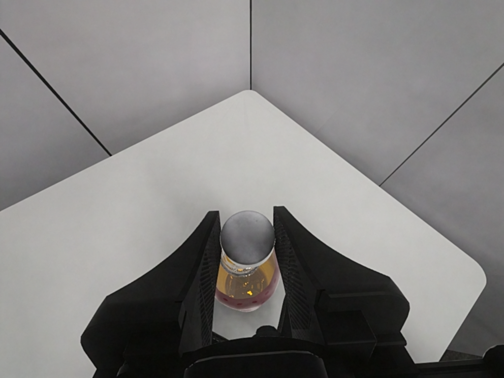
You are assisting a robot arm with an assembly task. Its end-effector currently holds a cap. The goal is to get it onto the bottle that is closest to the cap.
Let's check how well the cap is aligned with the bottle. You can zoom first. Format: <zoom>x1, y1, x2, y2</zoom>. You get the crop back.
<zoom>200, 200, 310, 310</zoom>
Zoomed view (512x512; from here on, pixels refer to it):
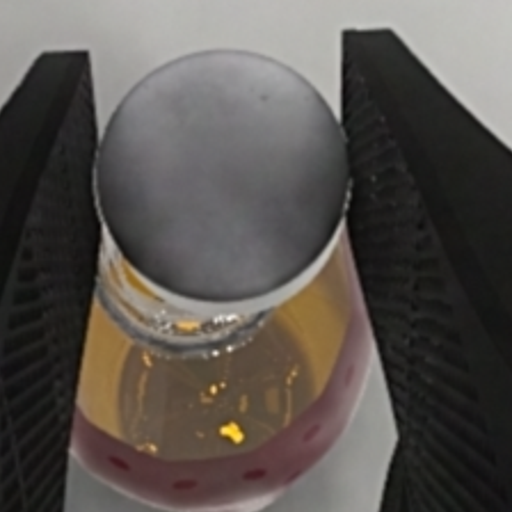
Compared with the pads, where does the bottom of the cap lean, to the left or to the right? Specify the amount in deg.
1.6° right
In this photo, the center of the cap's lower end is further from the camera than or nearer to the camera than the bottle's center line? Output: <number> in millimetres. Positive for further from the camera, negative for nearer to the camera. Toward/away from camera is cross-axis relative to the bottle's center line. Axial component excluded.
1
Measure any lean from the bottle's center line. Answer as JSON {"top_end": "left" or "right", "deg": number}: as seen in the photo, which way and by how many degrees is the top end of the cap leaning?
{"top_end": "left", "deg": 2.1}
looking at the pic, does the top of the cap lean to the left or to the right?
left
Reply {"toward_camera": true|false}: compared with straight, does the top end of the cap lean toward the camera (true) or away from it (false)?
{"toward_camera": true}
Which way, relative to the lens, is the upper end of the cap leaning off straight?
Toward the lens
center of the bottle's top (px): (186, 213)
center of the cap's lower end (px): (226, 192)
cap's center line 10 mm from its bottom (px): (222, 171)
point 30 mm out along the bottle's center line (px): (172, 134)
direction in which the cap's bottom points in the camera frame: [0.03, 0.47, 0.88]
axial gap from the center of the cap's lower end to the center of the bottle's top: 5 mm
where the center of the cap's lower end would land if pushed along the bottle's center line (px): (226, 203)
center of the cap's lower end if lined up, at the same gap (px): (184, 202)
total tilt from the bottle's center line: 3.2°
